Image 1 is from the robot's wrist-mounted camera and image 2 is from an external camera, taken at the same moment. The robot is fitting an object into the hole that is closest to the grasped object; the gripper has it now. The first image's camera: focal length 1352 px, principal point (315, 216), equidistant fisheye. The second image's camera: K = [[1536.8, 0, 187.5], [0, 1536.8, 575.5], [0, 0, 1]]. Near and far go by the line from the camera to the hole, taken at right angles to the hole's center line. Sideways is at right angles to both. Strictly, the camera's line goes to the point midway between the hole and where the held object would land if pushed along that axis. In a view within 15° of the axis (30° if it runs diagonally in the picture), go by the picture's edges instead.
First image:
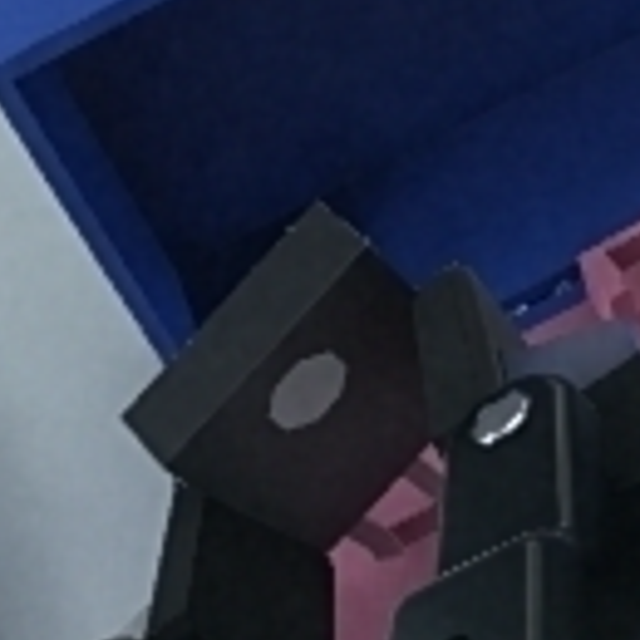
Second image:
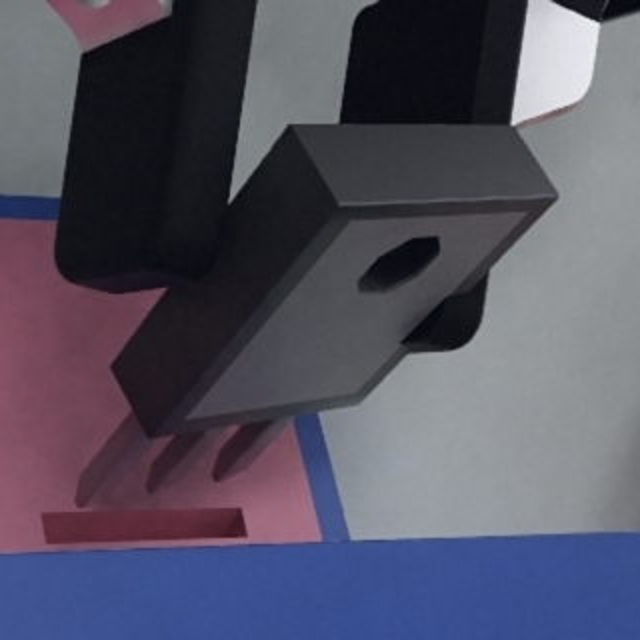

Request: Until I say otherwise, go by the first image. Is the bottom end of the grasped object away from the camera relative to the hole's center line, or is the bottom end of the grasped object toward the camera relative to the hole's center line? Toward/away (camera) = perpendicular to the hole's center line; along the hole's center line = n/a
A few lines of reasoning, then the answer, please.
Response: The first image: leading end at (451, 497), hole at (450, 509)
The second image: leading end at (150, 490), hole at (146, 525)
Let g be the gap along the axis, d the offset away from the first image's camera, and s the offset to the right in the first image
s ≈ 0.9 mm
In the first image it looks 1.4 mm out along the axis: 0.51 g + 0.86 d = 1.4
In the second image it looks 3.6 mm out along the axis: 0.54 g - 0.67 d - 0.51 s = 3.6
Solving: g = 5.5 mm, d = -1.6 mm
So: toward
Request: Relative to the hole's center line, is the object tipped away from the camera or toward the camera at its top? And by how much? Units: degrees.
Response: toward, 5°
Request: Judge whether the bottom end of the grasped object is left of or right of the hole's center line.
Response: right
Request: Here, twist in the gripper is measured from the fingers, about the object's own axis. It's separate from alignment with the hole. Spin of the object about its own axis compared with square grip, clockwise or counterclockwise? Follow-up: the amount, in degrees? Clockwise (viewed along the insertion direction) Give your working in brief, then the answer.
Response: Across its leading end, its midline runs from (395, 557) to (507, 435)
Square in the fingers, that would run from (382, 538) to (521, 453)
So it's rolled about 18° counterclockwise
So: counterclockwise, 18°
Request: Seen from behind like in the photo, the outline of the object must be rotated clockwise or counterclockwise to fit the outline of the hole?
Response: clockwise
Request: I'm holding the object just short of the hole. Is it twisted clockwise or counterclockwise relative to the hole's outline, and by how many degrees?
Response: Counterclockwise, 16 degrees.
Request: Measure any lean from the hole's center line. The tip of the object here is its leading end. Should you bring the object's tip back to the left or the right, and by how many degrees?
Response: The left, 12°
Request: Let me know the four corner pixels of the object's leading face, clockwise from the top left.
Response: (502, 431), (511, 439), (399, 562), (390, 553)
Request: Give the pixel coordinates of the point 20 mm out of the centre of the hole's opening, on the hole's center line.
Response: (412, 435)
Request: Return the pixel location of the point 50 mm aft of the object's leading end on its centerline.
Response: (259, 348)
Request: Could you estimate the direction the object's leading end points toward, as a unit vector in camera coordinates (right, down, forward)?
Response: [0.47, 0.47, 0.75]
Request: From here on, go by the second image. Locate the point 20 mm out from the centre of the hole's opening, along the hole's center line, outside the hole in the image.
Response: (199, 438)
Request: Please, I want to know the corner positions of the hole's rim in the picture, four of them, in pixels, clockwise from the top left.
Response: (40, 512), (241, 507), (248, 538), (46, 544)
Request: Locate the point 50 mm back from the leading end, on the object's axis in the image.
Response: (407, 191)
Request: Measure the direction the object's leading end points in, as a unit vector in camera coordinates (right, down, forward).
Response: [-0.48, 0.50, 0.72]
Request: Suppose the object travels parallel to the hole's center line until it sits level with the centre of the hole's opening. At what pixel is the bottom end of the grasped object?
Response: (137, 513)
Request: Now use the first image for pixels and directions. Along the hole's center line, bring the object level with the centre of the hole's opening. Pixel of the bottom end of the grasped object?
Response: (460, 515)
